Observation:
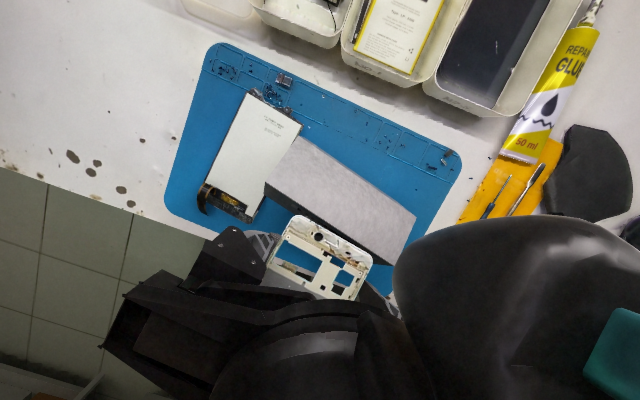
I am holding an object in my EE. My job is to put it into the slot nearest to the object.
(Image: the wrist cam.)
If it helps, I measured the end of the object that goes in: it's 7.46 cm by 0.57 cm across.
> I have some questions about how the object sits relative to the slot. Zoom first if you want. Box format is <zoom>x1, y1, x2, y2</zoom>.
<zoom>250, 180, 420, 350</zoom>
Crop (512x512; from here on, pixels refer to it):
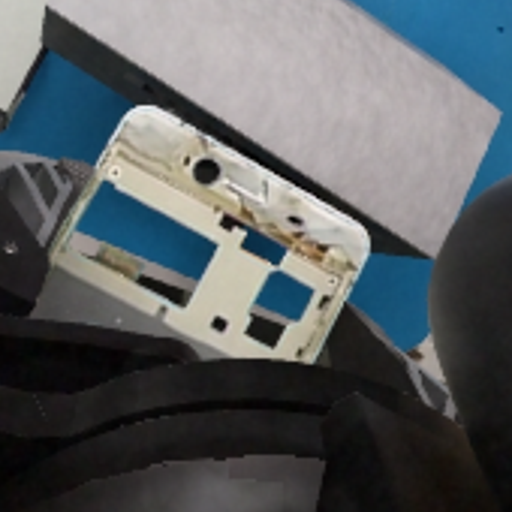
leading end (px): [258, 165]
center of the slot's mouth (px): [254, 158]
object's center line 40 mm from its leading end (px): [184, 303]
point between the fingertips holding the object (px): [205, 261]
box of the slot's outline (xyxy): [141, 83, 367, 228]
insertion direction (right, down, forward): [0.50, -0.81, 0.31]
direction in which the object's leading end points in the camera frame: [0.49, -0.86, 0.16]
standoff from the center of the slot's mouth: 5 mm
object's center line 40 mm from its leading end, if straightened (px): [181, 304]
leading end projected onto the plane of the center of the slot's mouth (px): [267, 150]
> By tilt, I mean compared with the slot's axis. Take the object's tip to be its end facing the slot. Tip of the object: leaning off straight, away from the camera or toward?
Toward
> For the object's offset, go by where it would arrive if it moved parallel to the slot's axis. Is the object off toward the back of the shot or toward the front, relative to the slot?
Toward the front
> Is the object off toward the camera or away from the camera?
toward the camera
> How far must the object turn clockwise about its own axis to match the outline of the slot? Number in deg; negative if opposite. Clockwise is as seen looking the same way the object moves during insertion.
+1
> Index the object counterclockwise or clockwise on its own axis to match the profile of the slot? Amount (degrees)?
clockwise, 1 deg
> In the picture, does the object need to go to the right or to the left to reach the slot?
It needs to go to the left.
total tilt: 9 deg
